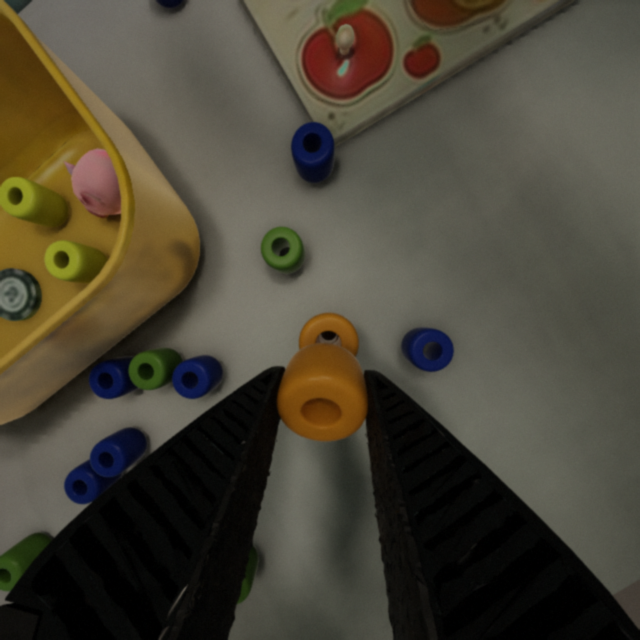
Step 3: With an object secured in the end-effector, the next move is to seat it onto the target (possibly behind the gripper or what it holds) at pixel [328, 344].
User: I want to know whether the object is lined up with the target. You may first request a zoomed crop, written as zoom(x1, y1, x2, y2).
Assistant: zoom(250, 300, 410, 460)
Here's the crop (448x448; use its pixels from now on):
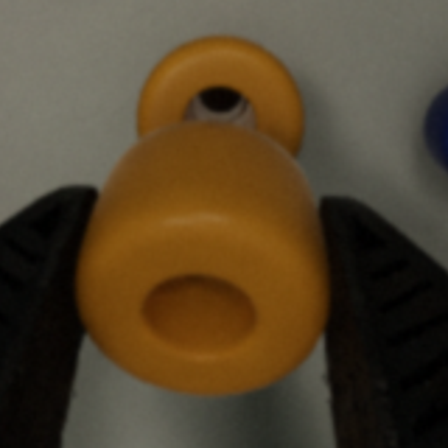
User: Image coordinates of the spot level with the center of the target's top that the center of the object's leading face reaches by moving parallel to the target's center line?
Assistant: (211, 175)
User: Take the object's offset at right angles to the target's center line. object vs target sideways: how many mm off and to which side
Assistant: 1.2 mm, left
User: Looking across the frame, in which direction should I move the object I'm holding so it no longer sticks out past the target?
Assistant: To the right.
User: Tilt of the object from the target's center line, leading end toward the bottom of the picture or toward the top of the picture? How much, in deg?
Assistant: up, 22°
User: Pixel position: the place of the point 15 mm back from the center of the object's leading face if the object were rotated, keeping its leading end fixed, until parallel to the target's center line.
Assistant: (203, 241)
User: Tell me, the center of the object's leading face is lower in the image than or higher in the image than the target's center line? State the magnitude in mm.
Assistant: lower, 8.1 mm
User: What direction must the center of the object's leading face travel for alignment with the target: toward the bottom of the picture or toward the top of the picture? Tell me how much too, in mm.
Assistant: up, 8.1 mm
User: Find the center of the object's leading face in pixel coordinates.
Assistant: (208, 199)
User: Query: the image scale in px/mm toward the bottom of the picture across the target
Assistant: 6.3
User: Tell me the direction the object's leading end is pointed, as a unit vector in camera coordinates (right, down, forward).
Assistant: [0.07, -0.41, 0.91]
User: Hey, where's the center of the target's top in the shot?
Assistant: (219, 123)
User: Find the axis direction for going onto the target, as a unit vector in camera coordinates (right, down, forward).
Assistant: [0.06, -0.04, 1.00]
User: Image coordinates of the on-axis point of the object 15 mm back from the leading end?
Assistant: (201, 287)
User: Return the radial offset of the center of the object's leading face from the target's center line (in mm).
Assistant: 8.2 mm
